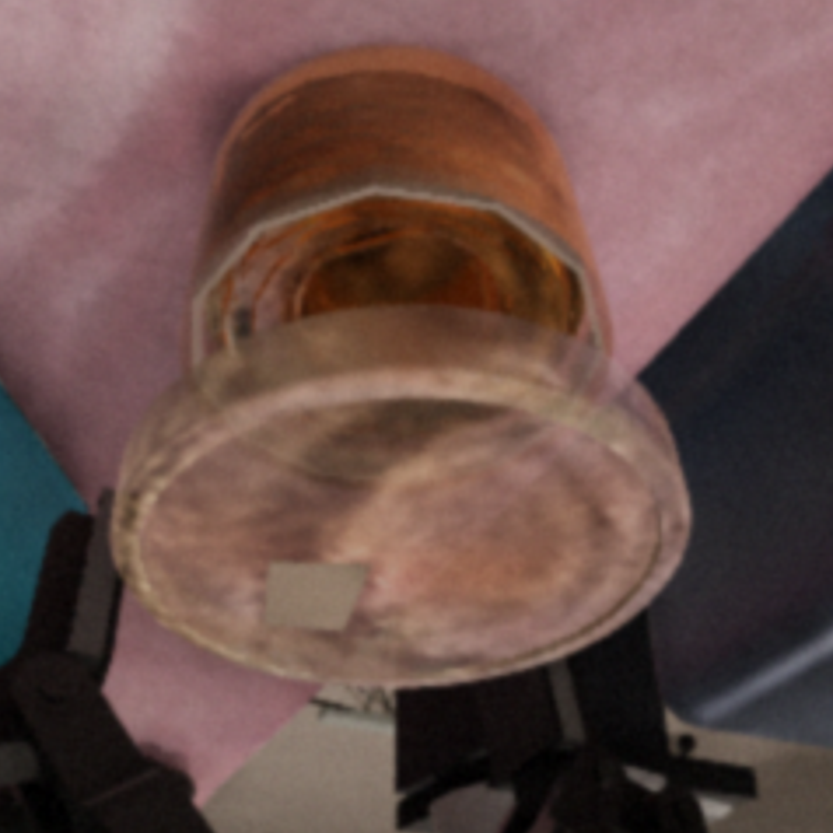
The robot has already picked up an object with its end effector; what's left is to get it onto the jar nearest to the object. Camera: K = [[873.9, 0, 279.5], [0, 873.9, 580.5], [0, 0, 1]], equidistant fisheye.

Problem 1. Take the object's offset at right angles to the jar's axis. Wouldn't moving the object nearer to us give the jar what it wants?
No
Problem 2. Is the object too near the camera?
Yes
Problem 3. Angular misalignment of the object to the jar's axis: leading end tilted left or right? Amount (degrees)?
left, 1°
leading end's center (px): [399, 514]
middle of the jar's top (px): [396, 360]
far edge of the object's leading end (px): [402, 639]
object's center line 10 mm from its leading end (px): [402, 568]
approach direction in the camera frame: [0.06, -0.86, 0.50]
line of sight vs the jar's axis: 45°
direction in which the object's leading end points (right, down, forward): [0.04, -0.86, 0.50]
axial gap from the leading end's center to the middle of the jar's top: 41 mm
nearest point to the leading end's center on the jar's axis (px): [401, 538]
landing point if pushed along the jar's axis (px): [394, 334]
